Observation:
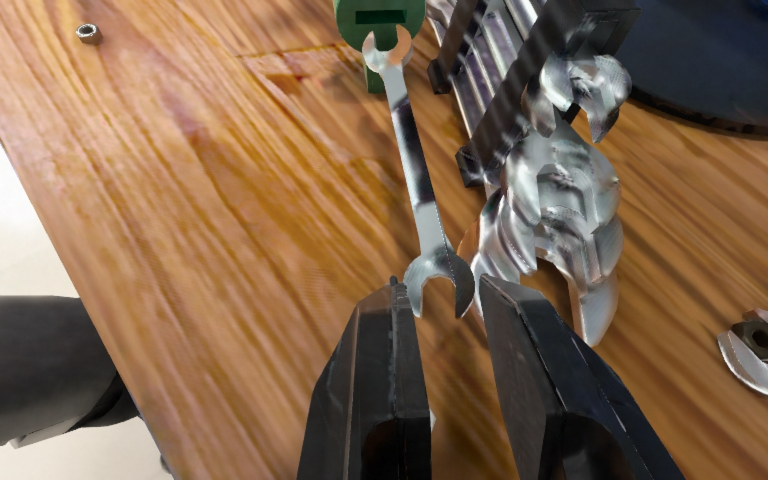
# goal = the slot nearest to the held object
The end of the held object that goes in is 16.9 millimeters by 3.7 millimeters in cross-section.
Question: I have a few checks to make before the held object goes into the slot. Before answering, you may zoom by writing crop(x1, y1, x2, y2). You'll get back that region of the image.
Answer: crop(260, 0, 460, 200)
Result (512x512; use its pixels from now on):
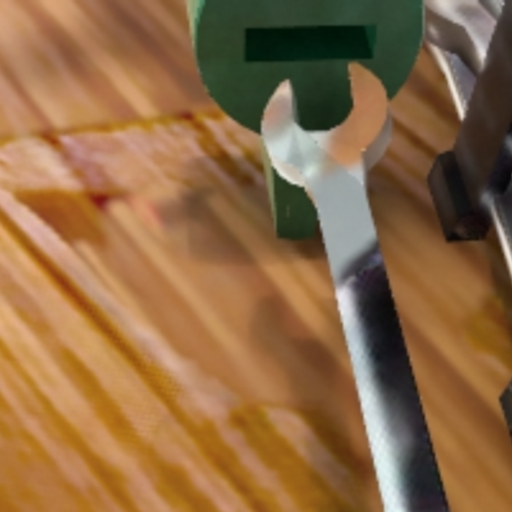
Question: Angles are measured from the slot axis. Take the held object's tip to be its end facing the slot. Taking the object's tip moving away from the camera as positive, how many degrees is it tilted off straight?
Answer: -6°
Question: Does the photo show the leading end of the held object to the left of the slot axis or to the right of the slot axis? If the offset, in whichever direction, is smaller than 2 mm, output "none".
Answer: none
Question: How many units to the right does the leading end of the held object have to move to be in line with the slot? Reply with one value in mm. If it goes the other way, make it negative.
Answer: 0.1
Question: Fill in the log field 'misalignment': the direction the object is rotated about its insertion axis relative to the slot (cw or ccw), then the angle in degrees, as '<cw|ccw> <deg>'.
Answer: ccw 18
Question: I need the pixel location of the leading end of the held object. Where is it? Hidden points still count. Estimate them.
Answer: (318, 81)
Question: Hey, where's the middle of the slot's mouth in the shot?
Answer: (310, 43)
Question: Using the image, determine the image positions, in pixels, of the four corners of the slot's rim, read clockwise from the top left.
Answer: (244, 27), (377, 24), (373, 58), (244, 62)
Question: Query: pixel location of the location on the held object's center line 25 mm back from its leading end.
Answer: (351, 229)
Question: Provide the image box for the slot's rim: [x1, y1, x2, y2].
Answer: [244, 24, 377, 62]
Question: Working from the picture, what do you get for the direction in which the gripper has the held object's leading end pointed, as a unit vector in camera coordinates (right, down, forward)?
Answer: [-0.17, -0.92, 0.35]
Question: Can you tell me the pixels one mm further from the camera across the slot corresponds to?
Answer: 6.7
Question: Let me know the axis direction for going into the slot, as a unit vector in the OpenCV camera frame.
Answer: [-0.15, -0.89, 0.44]
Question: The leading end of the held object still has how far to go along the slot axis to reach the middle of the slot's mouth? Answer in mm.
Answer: 7.9 mm
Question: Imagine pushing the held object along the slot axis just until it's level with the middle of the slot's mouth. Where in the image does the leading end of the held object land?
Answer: (309, 43)
